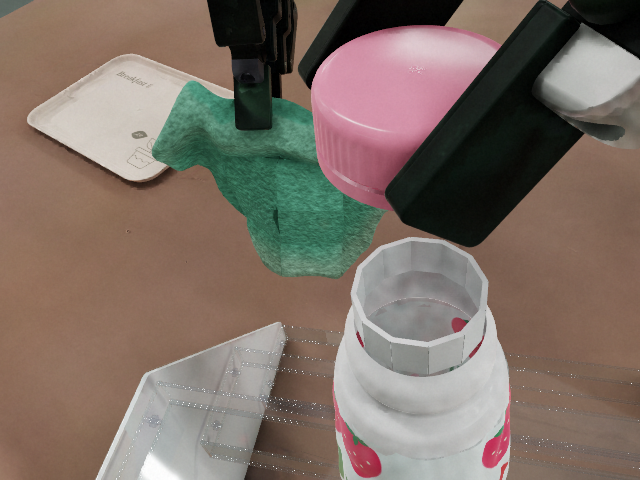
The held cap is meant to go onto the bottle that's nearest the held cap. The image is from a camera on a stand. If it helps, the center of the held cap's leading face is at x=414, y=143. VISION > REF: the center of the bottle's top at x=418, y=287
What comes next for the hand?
Shift the held cap 5 mm to the near side. Then guide it straight on.
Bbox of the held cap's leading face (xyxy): [316, 88, 517, 212]
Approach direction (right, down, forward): [0.13, 0.66, 0.74]
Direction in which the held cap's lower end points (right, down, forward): [0.09, 0.68, 0.73]
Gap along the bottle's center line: 42 mm
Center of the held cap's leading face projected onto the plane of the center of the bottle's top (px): x=416, y=271
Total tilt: 2.5 degrees
